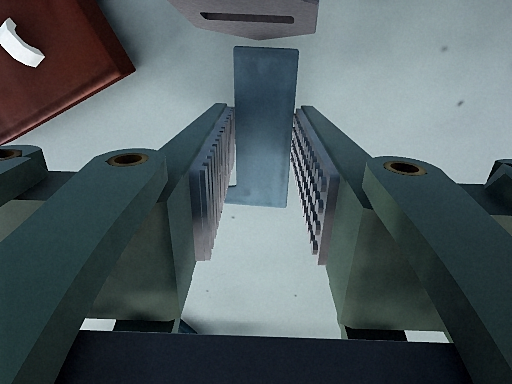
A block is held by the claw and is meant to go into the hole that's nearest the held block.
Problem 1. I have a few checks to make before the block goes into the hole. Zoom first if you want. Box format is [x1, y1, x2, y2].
[110, 0, 420, 310]
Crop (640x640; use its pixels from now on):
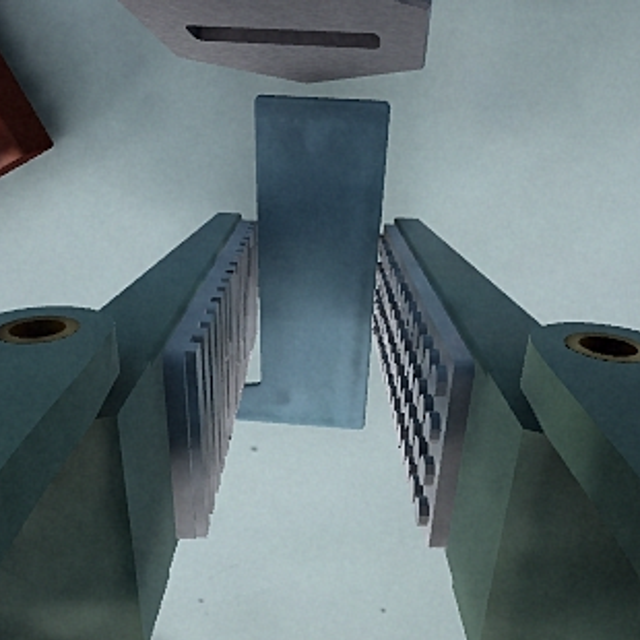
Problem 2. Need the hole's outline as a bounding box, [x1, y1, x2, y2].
[182, 24, 381, 49]
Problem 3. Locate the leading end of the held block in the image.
(322, 96)
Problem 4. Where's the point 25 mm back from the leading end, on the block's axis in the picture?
(312, 243)
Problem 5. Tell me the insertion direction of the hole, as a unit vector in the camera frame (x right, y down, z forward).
[0.09, -0.97, -0.21]
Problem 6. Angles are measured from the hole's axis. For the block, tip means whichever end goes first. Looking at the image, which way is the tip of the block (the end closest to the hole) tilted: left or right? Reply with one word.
left
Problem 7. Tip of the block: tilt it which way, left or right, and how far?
2° to the right
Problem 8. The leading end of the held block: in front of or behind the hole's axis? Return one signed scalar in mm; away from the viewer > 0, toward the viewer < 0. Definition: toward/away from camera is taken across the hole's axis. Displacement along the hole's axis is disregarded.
15
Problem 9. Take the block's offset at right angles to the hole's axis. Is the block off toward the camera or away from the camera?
away from the camera
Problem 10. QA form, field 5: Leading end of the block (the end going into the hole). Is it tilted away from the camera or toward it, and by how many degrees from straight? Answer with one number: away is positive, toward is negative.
-18°
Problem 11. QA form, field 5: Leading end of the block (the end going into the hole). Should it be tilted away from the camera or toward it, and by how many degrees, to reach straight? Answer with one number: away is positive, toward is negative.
18°
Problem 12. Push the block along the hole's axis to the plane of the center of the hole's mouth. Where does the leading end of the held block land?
(324, 72)
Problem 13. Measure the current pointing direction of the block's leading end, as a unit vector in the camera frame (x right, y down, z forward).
[0.06, -0.86, -0.50]
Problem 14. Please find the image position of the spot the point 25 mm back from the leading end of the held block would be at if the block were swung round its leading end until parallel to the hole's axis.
(308, 249)
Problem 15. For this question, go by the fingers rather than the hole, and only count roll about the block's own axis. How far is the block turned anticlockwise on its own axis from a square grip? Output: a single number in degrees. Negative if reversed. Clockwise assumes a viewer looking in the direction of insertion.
3
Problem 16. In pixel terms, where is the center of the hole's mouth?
(283, 37)
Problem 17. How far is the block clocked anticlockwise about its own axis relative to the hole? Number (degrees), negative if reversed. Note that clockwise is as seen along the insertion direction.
-6
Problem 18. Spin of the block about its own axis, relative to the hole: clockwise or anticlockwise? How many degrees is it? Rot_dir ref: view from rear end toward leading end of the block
6° clockwise
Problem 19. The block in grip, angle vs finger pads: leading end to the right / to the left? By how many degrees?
2° right
